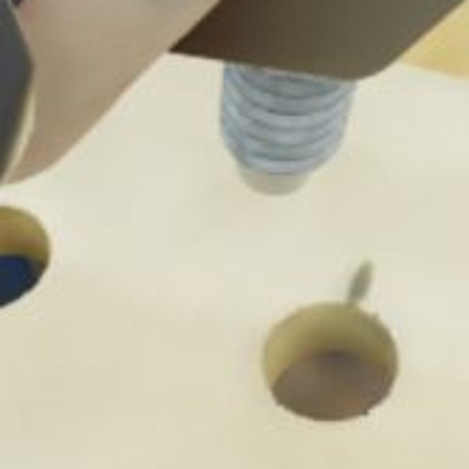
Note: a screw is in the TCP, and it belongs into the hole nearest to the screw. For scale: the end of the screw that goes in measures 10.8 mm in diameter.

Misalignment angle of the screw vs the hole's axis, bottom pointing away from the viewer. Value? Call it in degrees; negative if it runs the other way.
9
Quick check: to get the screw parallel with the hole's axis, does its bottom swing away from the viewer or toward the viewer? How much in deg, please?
9 degrees toward
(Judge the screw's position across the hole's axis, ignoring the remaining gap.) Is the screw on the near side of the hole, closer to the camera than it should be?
No
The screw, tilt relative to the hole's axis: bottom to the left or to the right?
Left
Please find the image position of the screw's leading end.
(273,163)
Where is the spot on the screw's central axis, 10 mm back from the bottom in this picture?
(284,105)
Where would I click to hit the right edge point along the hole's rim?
(398,354)
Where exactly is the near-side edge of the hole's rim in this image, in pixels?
(334,421)
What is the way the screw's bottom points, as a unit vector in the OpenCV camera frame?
[-0.17, 0.51, 0.84]
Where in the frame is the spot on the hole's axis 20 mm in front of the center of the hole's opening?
(326,250)
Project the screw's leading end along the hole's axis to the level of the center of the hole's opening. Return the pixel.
(287,329)
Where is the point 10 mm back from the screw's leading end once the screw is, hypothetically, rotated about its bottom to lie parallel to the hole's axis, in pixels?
(268,91)
